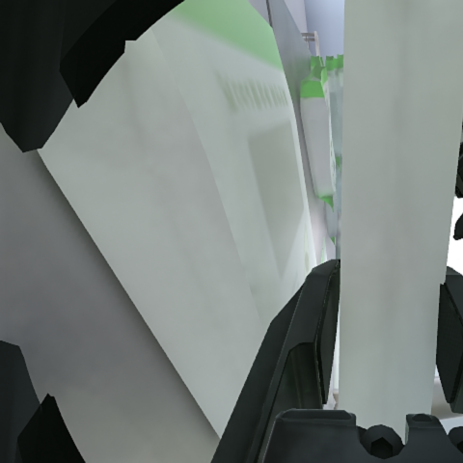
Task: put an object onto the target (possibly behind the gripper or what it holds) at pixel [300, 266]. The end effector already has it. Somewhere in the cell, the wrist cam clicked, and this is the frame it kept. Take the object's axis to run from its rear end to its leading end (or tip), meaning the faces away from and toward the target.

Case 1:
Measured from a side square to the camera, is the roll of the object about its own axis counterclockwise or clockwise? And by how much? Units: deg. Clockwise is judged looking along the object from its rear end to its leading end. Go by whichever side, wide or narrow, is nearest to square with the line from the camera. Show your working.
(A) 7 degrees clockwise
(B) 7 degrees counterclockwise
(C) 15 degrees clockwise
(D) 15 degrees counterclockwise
Across its leading end, its midline runs from (347, 381) to (356, 61)
Square to the camera, that would run from (344, 411) to (357, 86)
So it's rolled about 15° counterclockwise
Answer: D
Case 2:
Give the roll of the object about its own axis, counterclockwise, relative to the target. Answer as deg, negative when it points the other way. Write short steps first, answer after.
Across its leading end, its midline runs from (347, 381) to (356, 61)
Matched to the target, that would run from (350, 349) to (352, 41)
So it's rolled about 16° clockwise
Answer: -16
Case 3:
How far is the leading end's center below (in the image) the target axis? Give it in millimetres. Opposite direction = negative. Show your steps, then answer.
Leading end at (351, 243), target at (300, 266)
Gap along the axis ≈ 31.8 mm
Pushed straight on, it lands at (294, 247)
Its miss has a component of 19.3 px up in the image
Scale that way ≈ 1.7 px/mm
Offset = 19.3 / 1.7 = 11.4 mm
Answer: -11.4
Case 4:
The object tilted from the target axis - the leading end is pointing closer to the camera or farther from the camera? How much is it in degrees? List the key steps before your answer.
If it were straight, the object would be seen about 91° from end-on
It's seen about 87° from end-on
Its rear end leans 91 - 87 = 4° closer to the camera, so its leading end points farther from the camera
Answer: 4 degrees farther
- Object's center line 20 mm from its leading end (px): (386, 244)
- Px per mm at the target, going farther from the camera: 0.3
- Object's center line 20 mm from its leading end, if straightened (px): (385, 240)
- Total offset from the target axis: 18.4 mm
